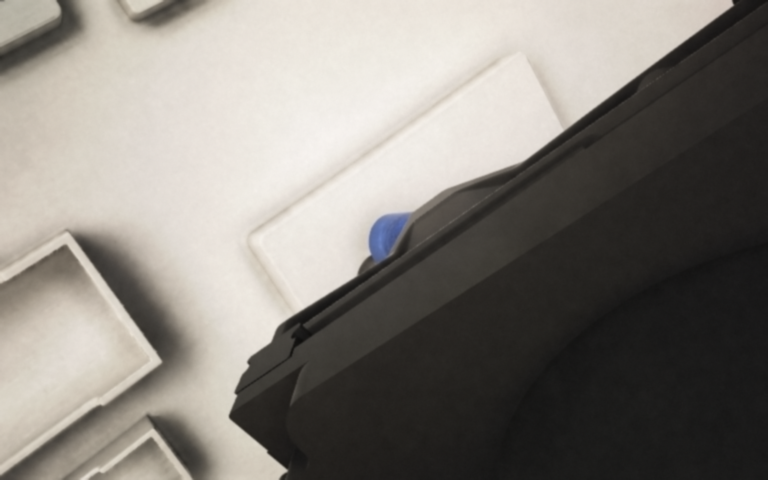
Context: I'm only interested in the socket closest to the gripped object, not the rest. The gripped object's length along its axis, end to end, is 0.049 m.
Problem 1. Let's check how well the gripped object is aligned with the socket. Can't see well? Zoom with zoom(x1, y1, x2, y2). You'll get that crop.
zoom(250, 110, 460, 320)
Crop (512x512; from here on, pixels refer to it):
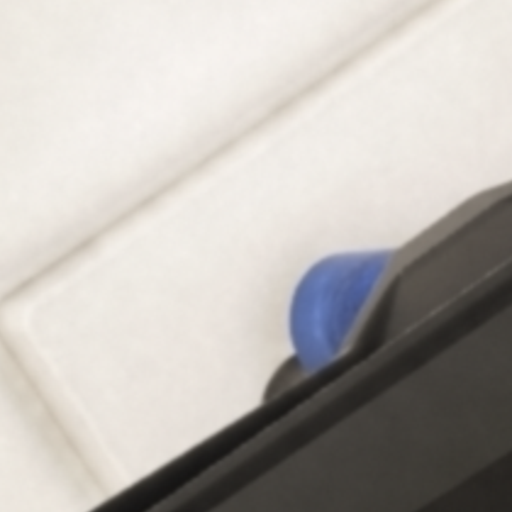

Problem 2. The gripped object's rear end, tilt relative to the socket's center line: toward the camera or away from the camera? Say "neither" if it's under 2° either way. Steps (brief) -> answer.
If it were straight, the gripped object would be seen about 26° from end-on
It's seen about 26° from end-on
Its rear end leans 26 - 26 = 0°
=> neither

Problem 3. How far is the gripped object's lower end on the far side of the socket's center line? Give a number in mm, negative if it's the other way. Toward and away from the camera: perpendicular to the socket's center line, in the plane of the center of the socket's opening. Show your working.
Leading end at [348, 322], socket at [325, 415]
Gap along the axis ≈ 9.6 mm
Pushed straight in, it lands at [312, 320]
Its miss has a component of 22.4 px toward the camera
Scale that way ≈ 7.61 px/mm
Offset = 22.4 / 7.61 = 2.9 mm
=> -2.9

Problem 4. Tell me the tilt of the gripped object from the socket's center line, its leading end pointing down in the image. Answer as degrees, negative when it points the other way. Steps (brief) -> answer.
Leading end at [348, 322]
10 mm back along its center line: [388, 322]
If it were straight, that would be at [388, 324]
The difference has a component of 2.1 px up in the image
At about 9.22 px/mm, that's 2.1 / 9.22 = 0.2 mm
Its rear end leans asin(0.2 / 10) = 1° that way, so its leading end points down in the image
=> 1
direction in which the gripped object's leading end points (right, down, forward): [-0.42, 0.01, 0.91]
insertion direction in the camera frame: [-0.43, -0.02, 0.90]
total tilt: 1°
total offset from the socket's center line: 11.4 mm
